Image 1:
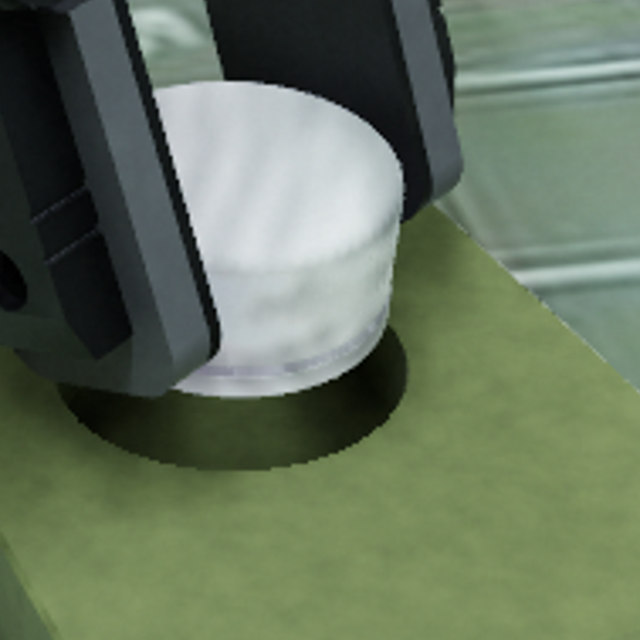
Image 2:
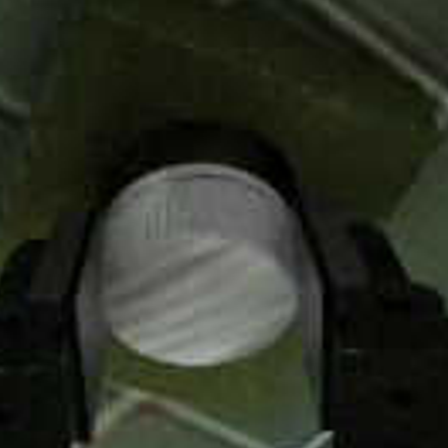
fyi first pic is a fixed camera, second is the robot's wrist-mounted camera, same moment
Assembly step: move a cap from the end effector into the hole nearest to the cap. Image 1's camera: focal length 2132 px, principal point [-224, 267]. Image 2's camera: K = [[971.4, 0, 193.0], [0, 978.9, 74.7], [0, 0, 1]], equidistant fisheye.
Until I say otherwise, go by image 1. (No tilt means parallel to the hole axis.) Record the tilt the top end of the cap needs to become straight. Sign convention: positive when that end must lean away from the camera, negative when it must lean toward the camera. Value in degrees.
4°

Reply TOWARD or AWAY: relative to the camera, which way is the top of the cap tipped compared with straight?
TOWARD

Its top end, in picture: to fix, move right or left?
left

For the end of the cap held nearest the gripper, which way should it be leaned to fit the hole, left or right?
left

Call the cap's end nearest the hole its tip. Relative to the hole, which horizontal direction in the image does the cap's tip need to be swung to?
Right
